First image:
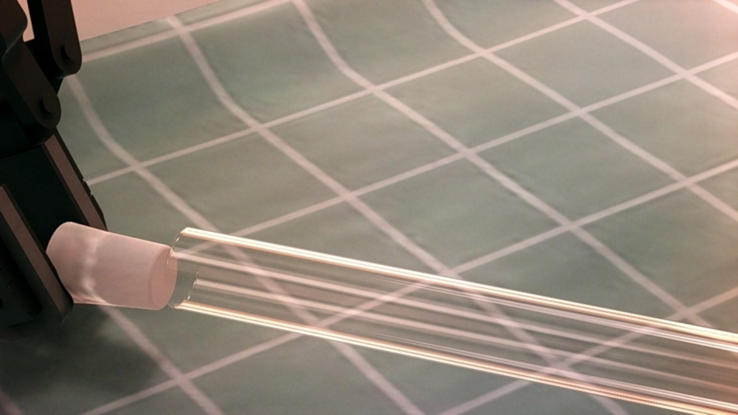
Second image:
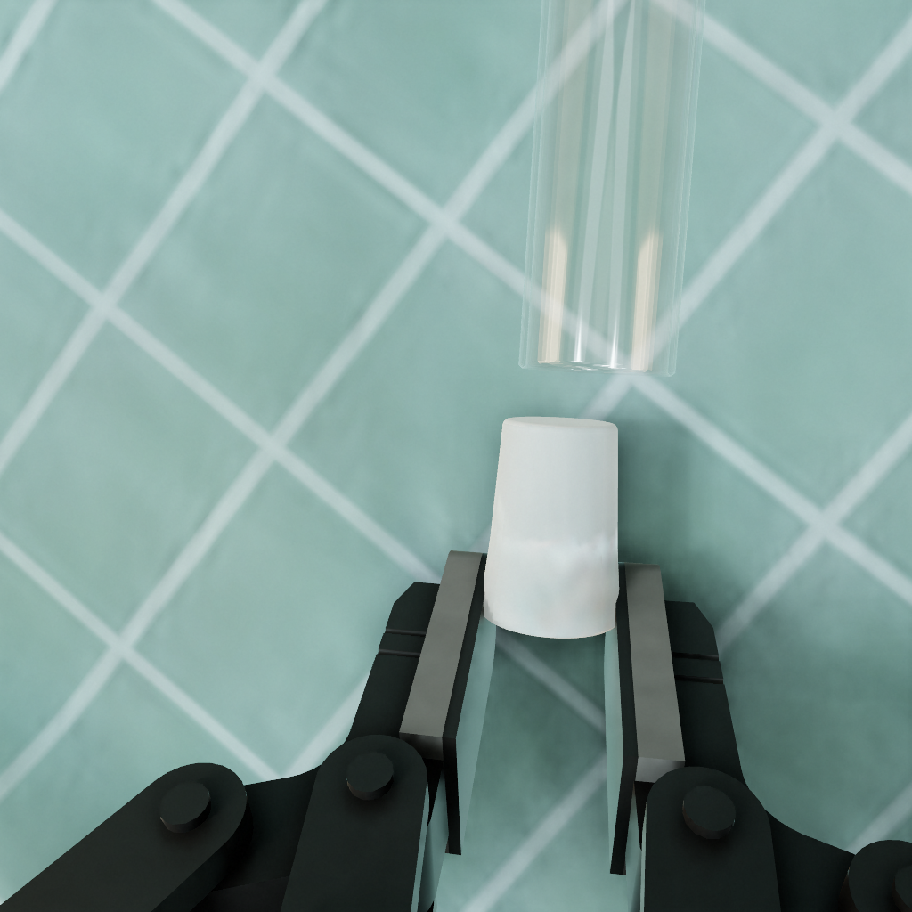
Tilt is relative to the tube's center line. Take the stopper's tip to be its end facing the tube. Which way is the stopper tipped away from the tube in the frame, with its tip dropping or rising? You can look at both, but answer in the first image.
rising

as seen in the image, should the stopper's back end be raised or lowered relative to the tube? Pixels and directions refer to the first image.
it should be raised.

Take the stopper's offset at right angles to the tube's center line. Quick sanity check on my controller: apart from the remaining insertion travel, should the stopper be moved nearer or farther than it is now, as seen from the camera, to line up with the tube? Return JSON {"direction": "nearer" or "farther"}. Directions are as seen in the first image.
{"direction": "nearer"}

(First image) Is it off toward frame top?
No
